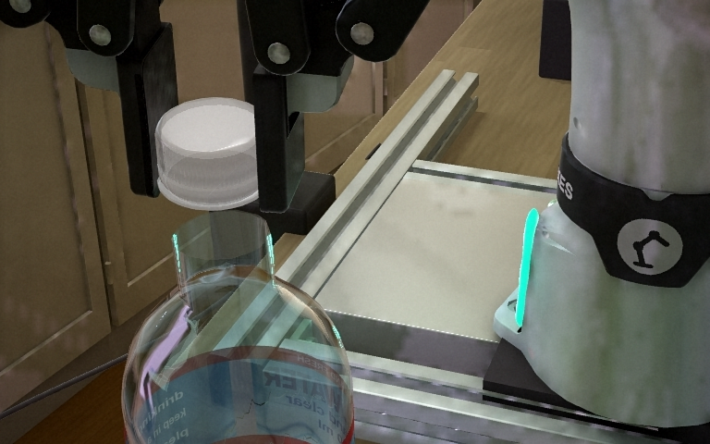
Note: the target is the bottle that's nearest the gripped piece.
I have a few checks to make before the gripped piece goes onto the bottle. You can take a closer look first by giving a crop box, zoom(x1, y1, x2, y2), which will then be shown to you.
zoom(120, 60, 340, 280)
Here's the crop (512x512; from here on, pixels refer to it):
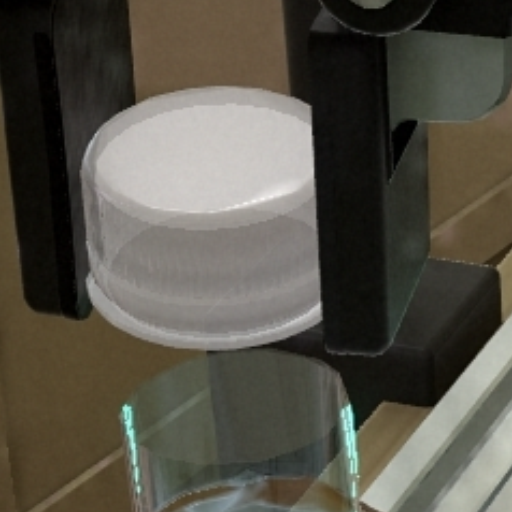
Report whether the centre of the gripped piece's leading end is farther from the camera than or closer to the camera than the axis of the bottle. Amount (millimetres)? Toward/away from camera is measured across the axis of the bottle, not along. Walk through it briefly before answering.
Lower end at [223, 270], bottle at [235, 404]
Gap along the axis ≈ 16.2 mm
Pushed straight on, it lands at [237, 404]
Its miss has a component of 0.6 px closer to the camera
Scale that way ≈ 4.66 px/mm
Offset = 0.6 / 4.66 = 0.1 mm
Answer: 0.1 mm closer
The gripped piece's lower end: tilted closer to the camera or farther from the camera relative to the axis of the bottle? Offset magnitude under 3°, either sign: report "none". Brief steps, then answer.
If it were straight, the gripped piece would be seen about 63° from end-on
It's seen about 56° from end-on
Its upper end leans 63 - 56 = 7° closer to the camera, so its lower end points farther from the camera
Answer: farther
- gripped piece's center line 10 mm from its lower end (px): [216, 189]
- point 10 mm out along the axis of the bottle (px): [227, 322]
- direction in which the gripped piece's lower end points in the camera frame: [0.00, 0.80, 0.60]
